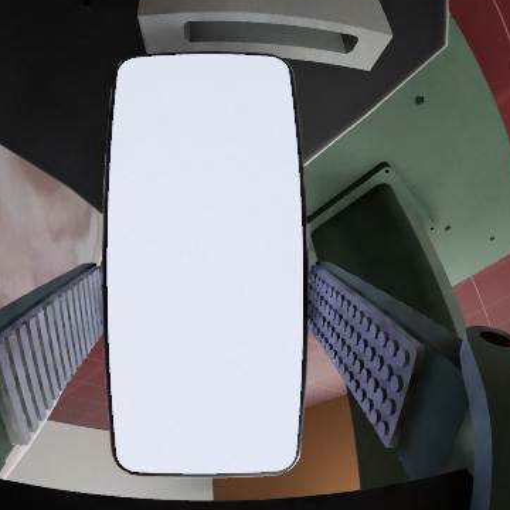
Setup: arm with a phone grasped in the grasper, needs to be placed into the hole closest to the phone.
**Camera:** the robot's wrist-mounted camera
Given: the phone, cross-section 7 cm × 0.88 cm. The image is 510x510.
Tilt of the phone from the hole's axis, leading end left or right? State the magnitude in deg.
0 degrees

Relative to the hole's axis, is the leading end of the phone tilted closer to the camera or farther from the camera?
closer

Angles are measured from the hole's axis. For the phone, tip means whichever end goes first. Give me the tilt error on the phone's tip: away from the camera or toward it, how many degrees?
Toward the camera, 2°

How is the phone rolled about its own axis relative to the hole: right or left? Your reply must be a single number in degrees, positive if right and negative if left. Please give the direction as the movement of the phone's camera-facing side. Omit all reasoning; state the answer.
0

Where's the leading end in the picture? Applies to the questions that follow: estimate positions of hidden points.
(203, 55)

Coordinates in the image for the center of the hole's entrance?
(273, 34)

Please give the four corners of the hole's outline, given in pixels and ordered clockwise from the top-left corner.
(182, 21), (360, 36), (350, 54), (184, 42)

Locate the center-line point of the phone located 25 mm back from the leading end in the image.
(203, 104)

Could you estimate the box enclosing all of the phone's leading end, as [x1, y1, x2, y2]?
[127, 49, 278, 64]

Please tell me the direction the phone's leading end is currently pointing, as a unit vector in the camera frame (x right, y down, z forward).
[-0.01, -1.00, -0.07]

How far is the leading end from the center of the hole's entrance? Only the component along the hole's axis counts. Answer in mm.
15 mm

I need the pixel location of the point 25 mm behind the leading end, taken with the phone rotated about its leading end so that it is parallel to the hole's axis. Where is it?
(203, 102)

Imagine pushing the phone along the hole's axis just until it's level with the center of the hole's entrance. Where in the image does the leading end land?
(202, 31)

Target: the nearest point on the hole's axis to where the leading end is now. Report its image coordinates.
(276, 57)
